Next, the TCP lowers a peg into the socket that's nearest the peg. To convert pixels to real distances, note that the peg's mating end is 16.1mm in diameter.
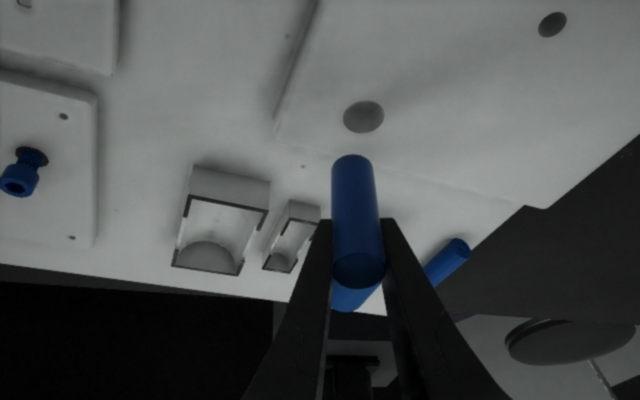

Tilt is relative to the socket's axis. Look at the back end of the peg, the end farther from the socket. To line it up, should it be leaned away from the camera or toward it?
Away

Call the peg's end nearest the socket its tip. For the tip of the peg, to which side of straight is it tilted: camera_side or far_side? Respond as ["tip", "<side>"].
["tip", "far_side"]

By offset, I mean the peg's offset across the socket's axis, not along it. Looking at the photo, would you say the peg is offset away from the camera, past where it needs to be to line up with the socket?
Yes

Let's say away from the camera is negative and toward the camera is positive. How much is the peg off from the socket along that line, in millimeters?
-4 mm

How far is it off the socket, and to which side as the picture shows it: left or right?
7 mm to the left

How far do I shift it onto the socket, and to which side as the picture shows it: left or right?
7 mm to the right

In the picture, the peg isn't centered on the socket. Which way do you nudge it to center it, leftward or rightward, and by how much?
Rightward, 7 mm
